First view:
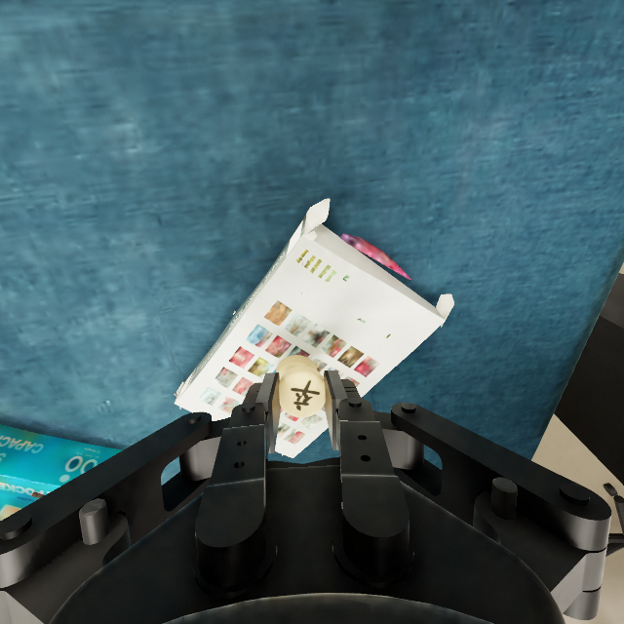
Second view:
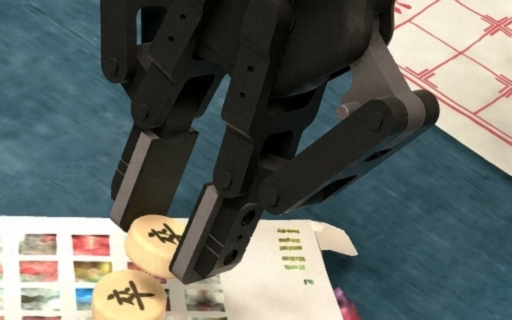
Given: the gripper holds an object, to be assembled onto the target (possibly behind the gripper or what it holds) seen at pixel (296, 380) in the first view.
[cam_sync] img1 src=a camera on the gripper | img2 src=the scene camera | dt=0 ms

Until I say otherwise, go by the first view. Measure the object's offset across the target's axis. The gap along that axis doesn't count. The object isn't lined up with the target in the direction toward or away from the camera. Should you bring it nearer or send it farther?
Farther

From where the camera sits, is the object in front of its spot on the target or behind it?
in front

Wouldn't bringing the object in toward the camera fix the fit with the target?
No

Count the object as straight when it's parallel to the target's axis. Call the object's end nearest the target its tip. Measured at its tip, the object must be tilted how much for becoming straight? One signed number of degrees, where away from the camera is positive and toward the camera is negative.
-20°

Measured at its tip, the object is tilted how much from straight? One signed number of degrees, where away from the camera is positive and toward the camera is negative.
+20°

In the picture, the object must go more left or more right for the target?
More left

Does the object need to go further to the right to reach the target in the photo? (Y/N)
N
